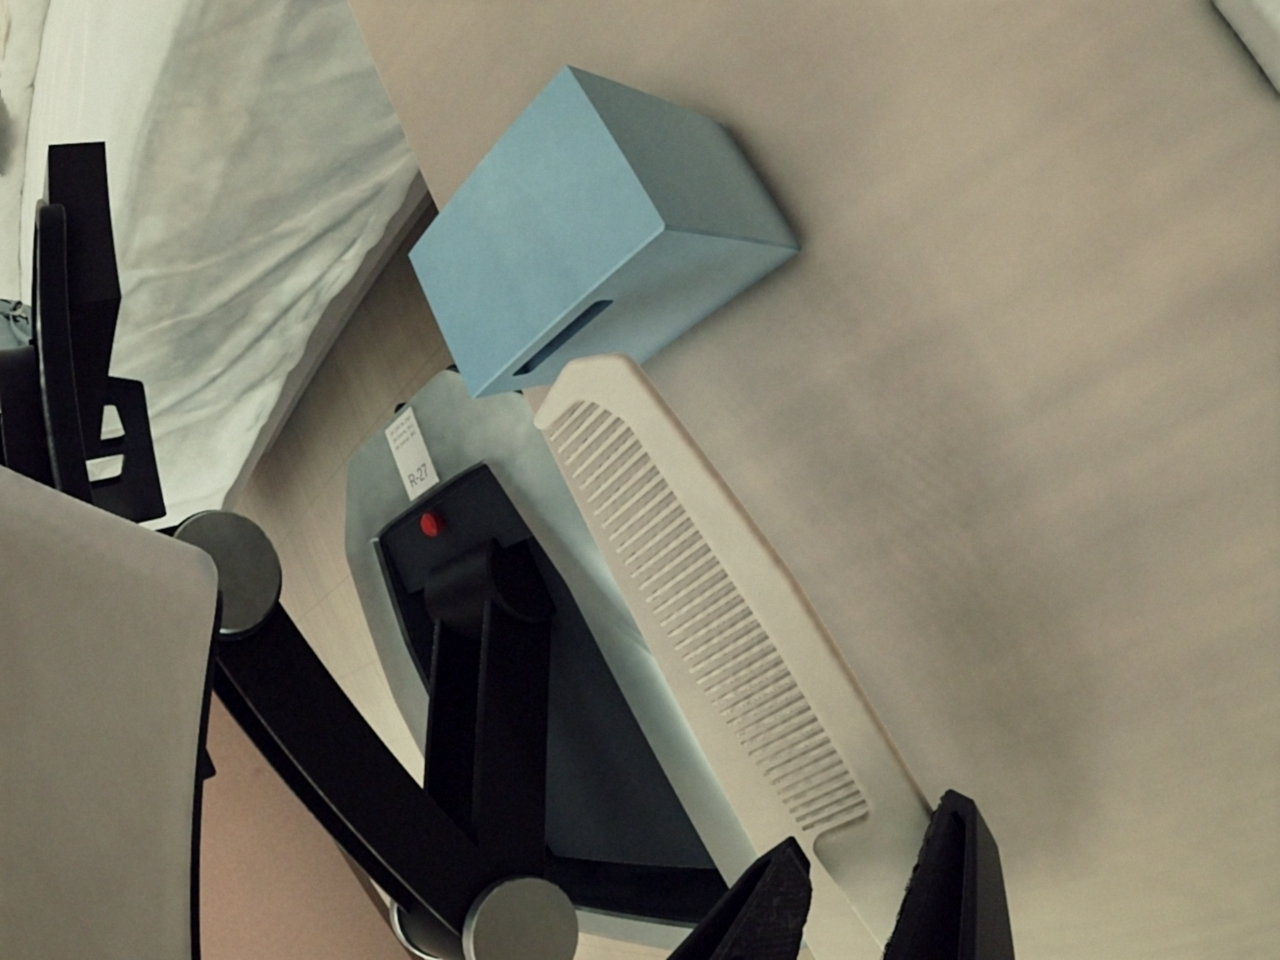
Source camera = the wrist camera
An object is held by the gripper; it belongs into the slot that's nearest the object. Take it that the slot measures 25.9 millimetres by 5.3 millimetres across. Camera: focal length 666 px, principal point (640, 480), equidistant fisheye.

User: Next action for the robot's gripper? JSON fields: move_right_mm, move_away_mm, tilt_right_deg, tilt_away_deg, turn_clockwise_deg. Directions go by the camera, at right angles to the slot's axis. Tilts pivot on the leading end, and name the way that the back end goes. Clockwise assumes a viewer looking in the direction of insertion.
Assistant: {"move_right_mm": 0.5, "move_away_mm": 3.7, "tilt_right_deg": -5, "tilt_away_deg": -3, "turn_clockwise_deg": -9}
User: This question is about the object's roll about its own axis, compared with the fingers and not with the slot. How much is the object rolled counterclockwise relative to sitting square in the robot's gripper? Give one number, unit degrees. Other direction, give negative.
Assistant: +1
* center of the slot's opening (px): (560, 339)
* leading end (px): (569, 363)
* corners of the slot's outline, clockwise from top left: (509, 376), (596, 300), (616, 299), (529, 373)
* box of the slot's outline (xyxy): [509, 299, 616, 376]
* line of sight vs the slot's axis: 72°
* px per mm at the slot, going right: 5.6
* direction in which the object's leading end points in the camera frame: [-0.53, -0.85, 0.01]
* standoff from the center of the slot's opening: 6 mm
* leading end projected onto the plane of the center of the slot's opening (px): (554, 335)
